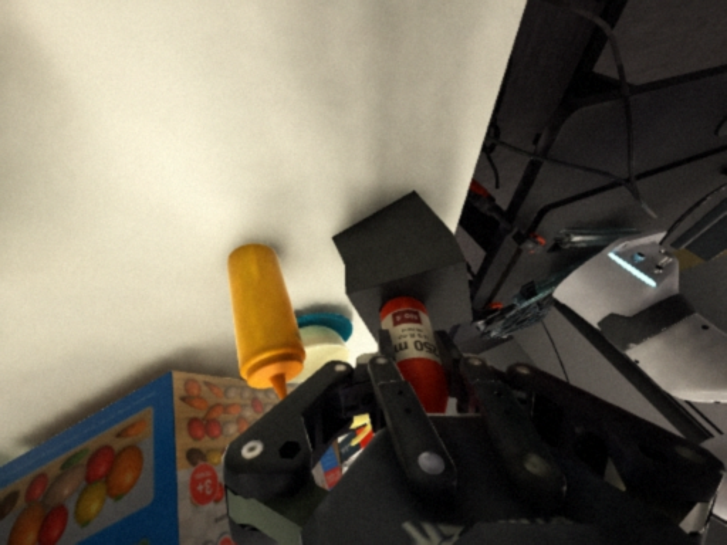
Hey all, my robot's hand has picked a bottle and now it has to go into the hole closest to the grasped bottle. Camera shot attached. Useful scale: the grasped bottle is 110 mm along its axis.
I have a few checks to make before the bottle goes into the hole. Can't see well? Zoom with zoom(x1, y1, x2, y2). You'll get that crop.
zoom(290, 280, 500, 490)
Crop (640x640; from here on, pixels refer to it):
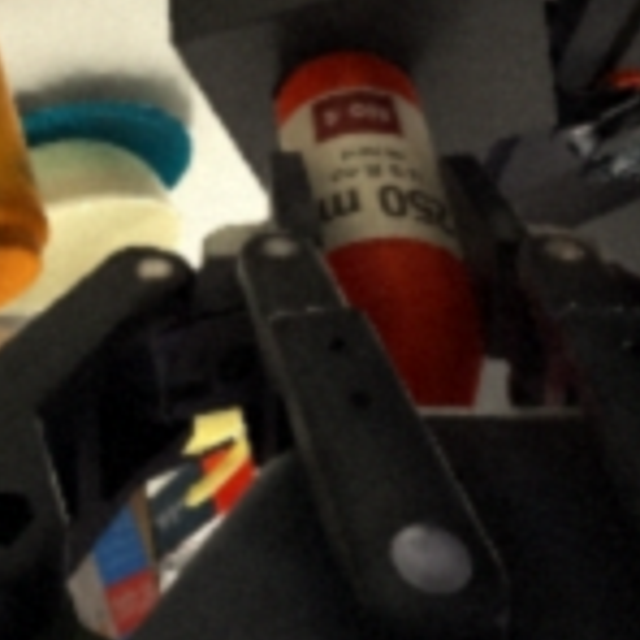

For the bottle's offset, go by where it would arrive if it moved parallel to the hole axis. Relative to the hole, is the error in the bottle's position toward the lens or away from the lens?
Toward the lens

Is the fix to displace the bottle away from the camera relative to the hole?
Yes

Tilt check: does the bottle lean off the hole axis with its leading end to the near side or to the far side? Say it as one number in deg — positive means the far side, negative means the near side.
12

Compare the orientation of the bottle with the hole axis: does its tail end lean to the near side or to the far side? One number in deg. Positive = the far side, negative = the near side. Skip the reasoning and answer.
-12

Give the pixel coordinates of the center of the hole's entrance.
(342, 99)

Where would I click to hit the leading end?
(343, 100)

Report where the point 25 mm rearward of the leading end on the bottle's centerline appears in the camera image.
(359, 180)

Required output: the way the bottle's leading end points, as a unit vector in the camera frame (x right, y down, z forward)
[-0.02, -0.55, 0.84]

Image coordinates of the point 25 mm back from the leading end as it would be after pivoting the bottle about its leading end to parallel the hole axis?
(361, 194)

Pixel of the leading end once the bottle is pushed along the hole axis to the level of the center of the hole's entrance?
(340, 85)
